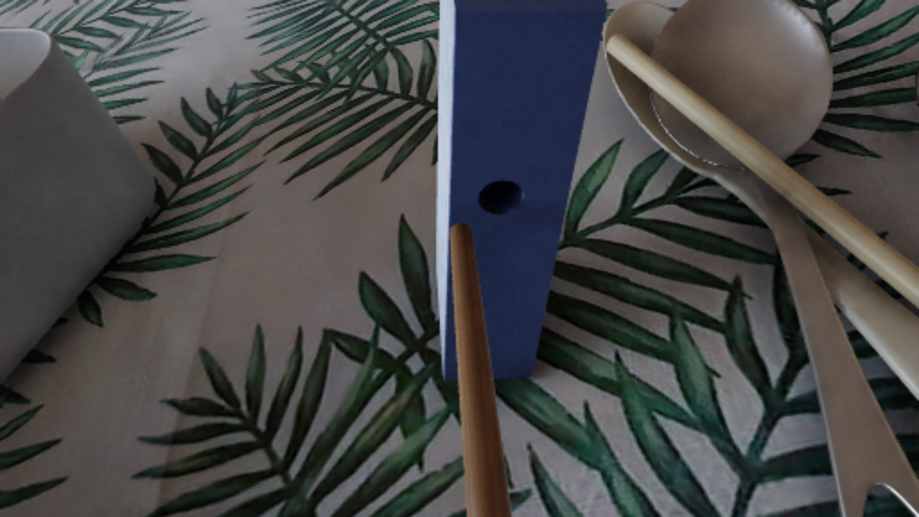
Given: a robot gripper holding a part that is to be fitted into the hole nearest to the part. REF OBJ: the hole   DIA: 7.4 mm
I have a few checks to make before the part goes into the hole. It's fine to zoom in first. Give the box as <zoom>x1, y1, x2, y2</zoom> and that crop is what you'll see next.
<zoom>330, 150, 580, 400</zoom>
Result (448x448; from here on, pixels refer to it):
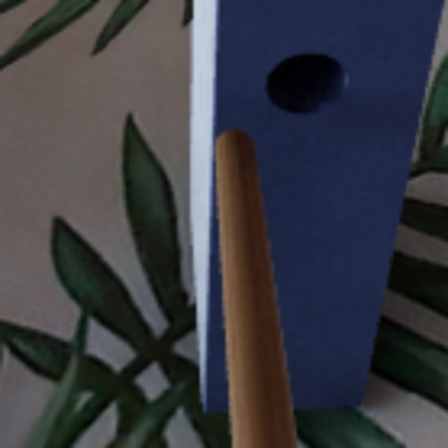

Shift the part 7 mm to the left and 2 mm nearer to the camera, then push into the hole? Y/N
No. That move goes the wrong way. Shift the part 7 mm to the right and 2 mm nearer to the camera. Then guide it straight in.

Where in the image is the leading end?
(234, 138)

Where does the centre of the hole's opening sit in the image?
(306, 84)

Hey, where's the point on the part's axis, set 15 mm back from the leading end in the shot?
(247, 268)

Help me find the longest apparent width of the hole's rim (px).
82

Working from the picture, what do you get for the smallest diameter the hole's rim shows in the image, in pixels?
60

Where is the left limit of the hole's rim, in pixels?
(265, 89)

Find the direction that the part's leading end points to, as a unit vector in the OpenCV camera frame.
[-0.07, -0.74, 0.67]

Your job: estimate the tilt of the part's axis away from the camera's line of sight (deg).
45

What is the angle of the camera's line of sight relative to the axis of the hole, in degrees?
43

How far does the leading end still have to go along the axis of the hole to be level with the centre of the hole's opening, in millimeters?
3 mm

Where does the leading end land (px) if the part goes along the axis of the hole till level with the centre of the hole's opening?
(231, 112)

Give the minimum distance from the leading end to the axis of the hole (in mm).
7
